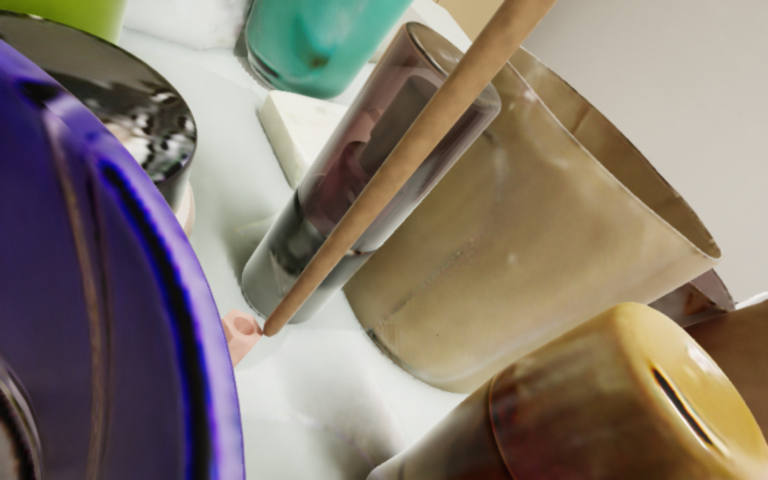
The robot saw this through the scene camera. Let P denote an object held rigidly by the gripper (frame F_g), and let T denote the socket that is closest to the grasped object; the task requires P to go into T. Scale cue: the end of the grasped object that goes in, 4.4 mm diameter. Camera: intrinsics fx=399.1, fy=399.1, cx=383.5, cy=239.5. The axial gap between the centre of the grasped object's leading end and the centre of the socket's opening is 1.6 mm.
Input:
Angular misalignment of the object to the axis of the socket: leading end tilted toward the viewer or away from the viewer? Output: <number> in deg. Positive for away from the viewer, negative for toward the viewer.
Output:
8
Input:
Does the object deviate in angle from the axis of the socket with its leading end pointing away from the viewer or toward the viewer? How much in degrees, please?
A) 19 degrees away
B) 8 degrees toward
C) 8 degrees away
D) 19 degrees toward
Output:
C
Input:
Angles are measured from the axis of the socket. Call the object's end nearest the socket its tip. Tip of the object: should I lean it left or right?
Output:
Left.
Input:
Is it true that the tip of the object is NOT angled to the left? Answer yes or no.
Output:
yes
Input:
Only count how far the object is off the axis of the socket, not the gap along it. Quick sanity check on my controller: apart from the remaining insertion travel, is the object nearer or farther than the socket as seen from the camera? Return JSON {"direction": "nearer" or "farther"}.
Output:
{"direction": "farther"}
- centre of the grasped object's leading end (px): [267, 332]
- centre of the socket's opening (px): [244, 325]
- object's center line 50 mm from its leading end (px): [404, 160]
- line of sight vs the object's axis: 48 degrees
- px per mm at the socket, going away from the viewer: 2.8
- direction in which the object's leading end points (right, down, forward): [-0.60, 0.70, 0.38]
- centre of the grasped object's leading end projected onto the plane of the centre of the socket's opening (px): [263, 337]
